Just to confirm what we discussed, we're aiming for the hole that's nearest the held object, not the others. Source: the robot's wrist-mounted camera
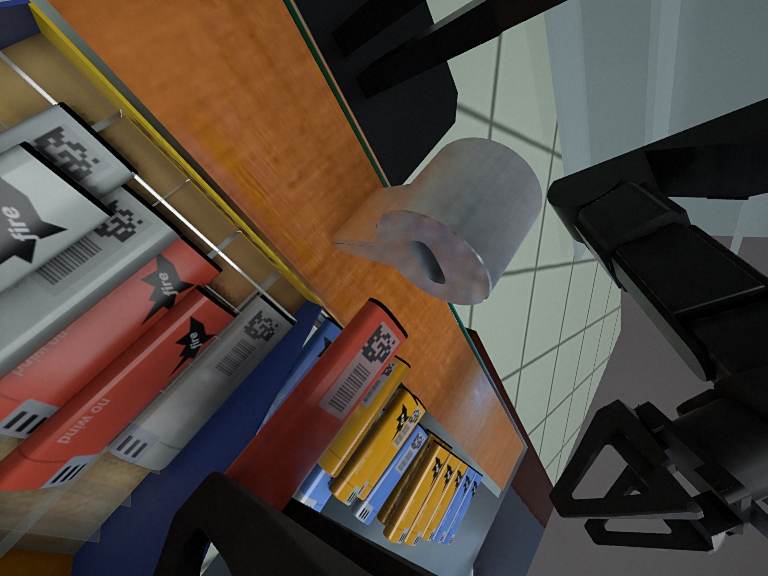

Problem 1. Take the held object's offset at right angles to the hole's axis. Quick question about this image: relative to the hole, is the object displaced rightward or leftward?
It's displaced rightward.
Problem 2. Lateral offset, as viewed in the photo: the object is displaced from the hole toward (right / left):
Right
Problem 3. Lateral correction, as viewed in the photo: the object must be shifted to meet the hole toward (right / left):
Left
